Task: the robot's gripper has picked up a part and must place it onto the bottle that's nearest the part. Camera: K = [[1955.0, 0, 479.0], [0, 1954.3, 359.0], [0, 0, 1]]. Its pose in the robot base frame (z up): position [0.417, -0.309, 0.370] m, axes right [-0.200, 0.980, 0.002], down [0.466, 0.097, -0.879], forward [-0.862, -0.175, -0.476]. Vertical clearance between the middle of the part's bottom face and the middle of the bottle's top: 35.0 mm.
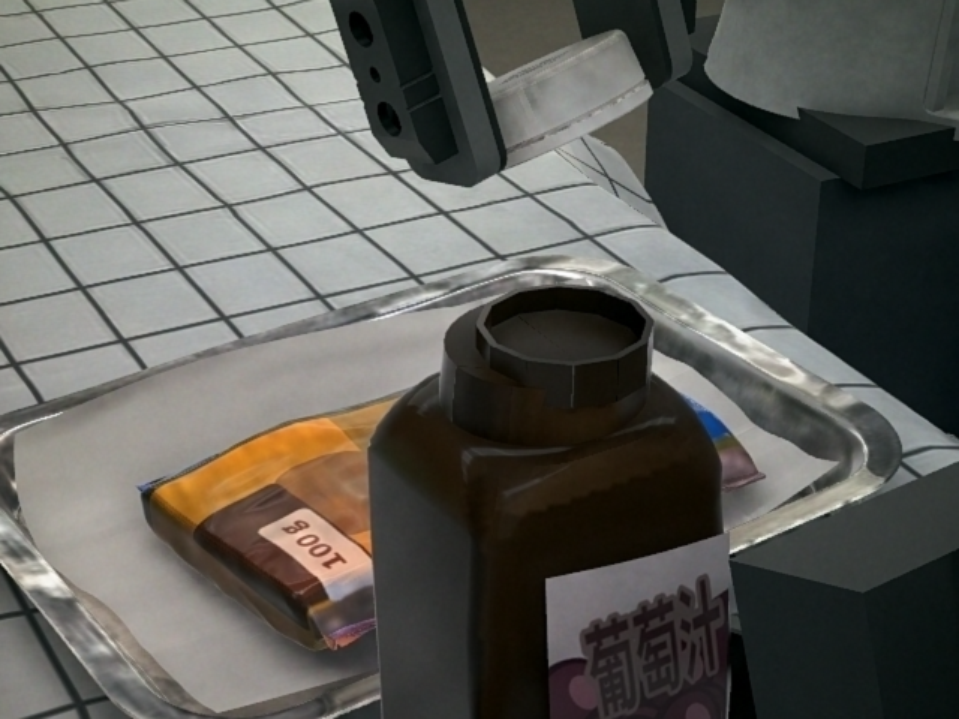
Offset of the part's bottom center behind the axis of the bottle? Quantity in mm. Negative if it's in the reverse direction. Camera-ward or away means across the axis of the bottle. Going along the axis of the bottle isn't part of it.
+4.6

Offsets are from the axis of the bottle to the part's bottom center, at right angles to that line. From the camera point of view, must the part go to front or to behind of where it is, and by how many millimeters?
To front, 4.6 mm

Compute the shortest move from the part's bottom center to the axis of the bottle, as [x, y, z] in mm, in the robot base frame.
[4.1, 3.6, 0.0]

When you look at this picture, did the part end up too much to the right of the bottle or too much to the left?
left

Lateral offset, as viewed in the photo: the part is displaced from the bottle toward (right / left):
Left

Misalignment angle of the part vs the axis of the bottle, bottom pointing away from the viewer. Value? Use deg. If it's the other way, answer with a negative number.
-15.5

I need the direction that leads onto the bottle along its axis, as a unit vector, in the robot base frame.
[0.00, 0.00, -1.00]

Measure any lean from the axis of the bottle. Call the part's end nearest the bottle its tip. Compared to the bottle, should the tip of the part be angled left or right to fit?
Left.

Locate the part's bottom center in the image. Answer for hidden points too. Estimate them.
(554, 137)

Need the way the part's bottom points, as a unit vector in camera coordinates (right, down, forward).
[0.41, 0.89, 0.18]

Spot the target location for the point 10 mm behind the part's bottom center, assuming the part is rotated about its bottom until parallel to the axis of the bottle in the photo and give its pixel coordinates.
(555, 84)

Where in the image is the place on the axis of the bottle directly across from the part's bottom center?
(570, 147)

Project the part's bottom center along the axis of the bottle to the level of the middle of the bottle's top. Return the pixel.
(550, 311)
